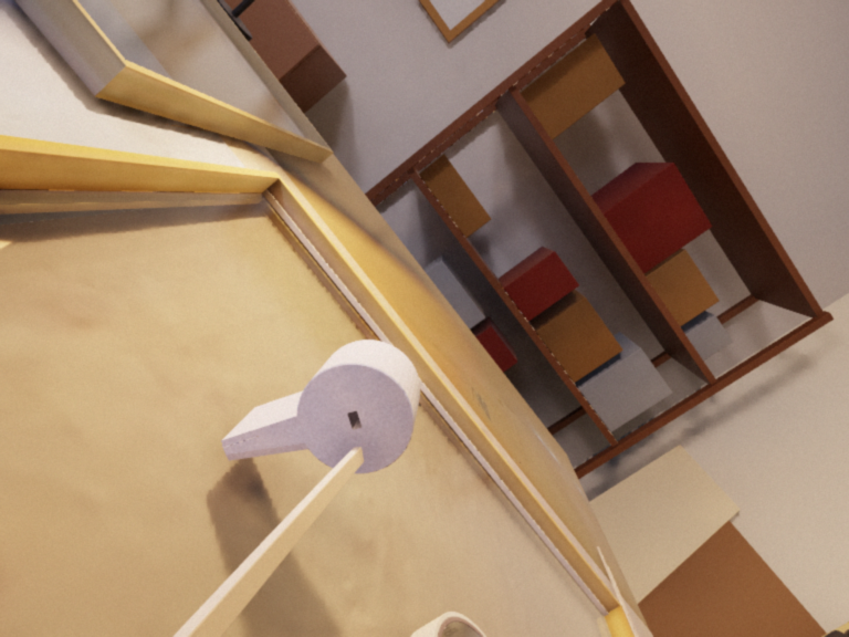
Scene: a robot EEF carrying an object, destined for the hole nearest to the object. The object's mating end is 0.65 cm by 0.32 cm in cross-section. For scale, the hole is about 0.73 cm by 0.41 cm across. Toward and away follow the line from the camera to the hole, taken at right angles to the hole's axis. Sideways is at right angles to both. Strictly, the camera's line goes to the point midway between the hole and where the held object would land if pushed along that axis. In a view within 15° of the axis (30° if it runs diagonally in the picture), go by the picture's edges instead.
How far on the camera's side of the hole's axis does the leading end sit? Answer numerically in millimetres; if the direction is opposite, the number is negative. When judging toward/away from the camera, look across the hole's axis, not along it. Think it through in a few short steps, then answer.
Leading end at [358, 454], hole at [354, 420]
Gap along the axis ≈ 14.8 mm
Pushed straight in, it lands at [365, 437]
Its miss has a component of 11.4 px away from the camera
Scale that way ≈ 2.31 px/mm
Offset = 11.4 / 2.31 = 4.9 mm
So: -4.9

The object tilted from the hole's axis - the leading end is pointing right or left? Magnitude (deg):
8° right

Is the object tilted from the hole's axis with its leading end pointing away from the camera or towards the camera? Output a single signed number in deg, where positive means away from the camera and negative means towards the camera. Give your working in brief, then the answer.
Leading end at [358, 454]
50 mm back along its center line: [310, 511]
If it were straight, that would be at [324, 539]
The difference has a component of 18.9 px towards the camera
At about 3.17 px/mm, that's 18.9 / 3.17 = 6.0 mm
Its back end leans asin(6.0 / 50) = 7° that way, so its leading end points away from the camera
So: 7

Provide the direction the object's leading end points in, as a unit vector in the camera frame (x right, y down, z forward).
[0.14, -0.05, 0.99]

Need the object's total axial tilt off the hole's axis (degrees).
10
